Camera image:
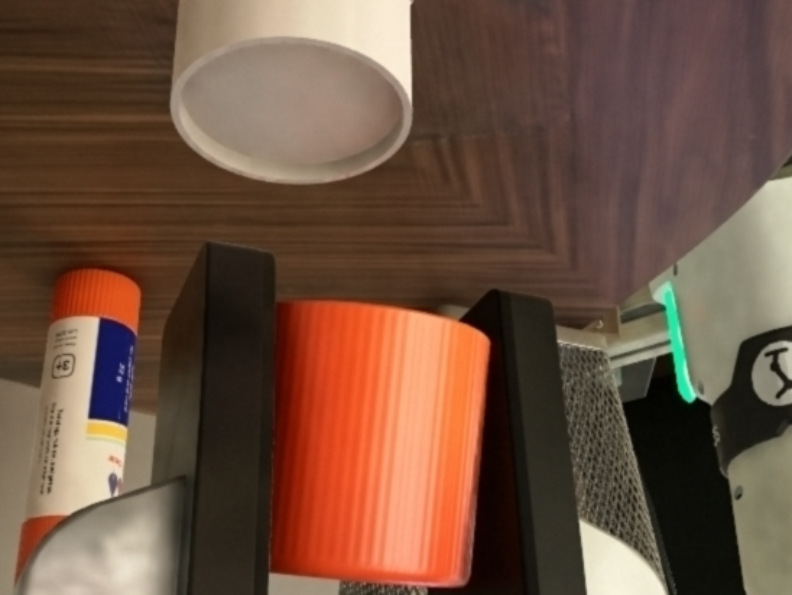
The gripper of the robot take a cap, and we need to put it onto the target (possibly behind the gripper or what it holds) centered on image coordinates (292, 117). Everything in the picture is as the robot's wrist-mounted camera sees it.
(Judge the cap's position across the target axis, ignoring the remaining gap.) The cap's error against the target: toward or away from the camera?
Away
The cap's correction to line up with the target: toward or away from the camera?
Toward
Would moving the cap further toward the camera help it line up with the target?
Yes
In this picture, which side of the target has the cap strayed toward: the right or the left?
It has strayed toward the right.
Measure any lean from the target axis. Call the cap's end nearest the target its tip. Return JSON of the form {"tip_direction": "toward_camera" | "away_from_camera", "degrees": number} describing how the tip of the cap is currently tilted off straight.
{"tip_direction": "toward_camera", "degrees": 14}
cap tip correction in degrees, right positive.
-5
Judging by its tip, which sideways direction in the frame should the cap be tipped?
Left
